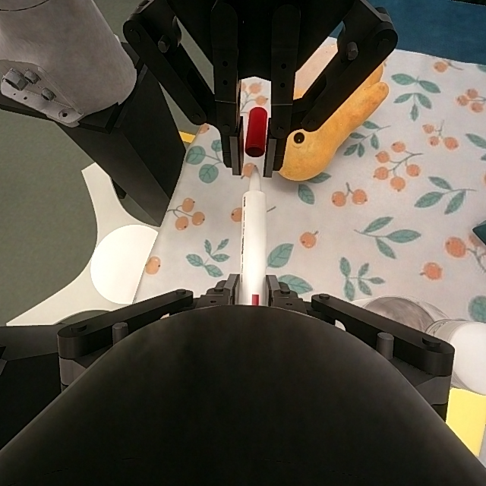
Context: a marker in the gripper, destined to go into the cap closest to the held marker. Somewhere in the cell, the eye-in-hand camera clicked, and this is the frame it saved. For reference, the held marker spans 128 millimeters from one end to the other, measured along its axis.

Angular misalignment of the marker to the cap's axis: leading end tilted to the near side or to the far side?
Far side

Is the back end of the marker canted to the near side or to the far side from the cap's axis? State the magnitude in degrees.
Near side, 5.3 degrees

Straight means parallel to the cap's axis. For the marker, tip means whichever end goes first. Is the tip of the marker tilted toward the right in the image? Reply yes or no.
no

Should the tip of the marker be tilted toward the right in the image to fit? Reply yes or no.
yes

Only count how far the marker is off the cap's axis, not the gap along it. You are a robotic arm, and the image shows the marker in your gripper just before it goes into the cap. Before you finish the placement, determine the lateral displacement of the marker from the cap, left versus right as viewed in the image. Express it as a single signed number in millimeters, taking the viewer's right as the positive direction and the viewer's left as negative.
+2 mm

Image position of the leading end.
(255, 167)

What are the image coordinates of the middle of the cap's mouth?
(254, 152)

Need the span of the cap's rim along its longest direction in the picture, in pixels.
17 px

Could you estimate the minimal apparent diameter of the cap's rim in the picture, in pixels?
10 px

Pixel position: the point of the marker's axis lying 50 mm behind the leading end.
(253, 225)

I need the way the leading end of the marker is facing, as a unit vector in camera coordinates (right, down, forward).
[0.04, -0.93, 0.35]

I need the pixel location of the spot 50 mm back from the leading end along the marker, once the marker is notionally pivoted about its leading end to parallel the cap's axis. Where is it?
(249, 227)

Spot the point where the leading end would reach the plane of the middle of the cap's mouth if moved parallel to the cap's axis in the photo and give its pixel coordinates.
(256, 152)
